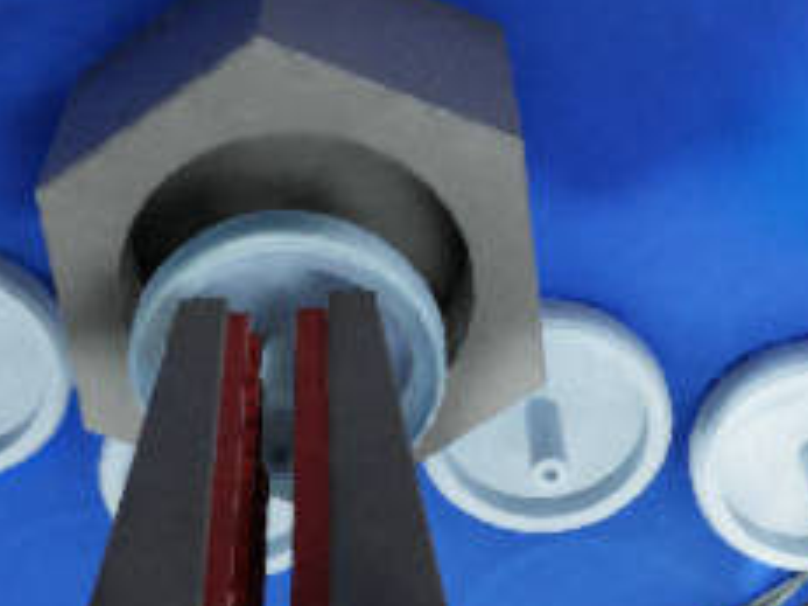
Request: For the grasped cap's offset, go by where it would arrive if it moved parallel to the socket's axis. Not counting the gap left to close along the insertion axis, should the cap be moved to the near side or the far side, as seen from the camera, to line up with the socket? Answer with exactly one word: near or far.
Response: near
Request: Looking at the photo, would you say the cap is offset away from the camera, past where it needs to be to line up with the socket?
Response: Yes
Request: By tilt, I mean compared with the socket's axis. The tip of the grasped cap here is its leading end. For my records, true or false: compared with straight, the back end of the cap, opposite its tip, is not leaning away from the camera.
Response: False
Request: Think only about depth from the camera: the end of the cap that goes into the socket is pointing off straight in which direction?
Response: Toward the camera
